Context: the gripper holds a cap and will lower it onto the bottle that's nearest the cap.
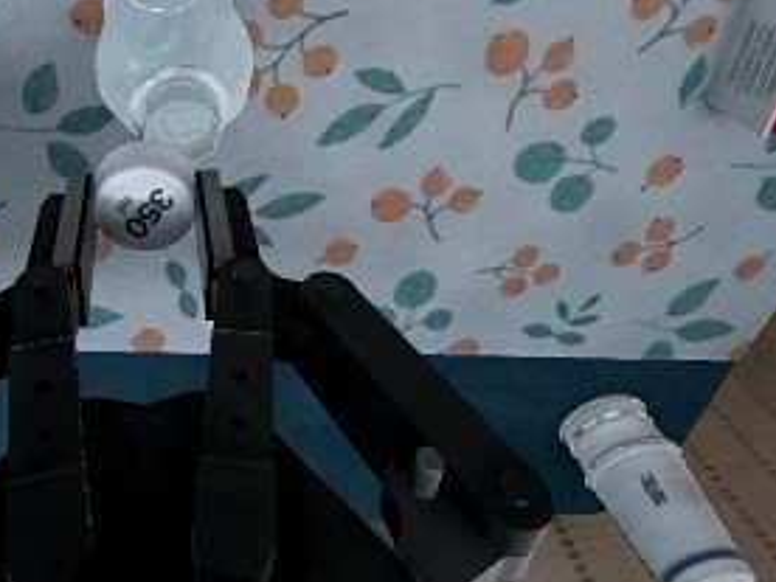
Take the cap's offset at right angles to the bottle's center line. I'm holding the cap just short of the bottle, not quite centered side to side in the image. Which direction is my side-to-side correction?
Rightward.
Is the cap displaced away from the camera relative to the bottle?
Yes
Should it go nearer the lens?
Yes
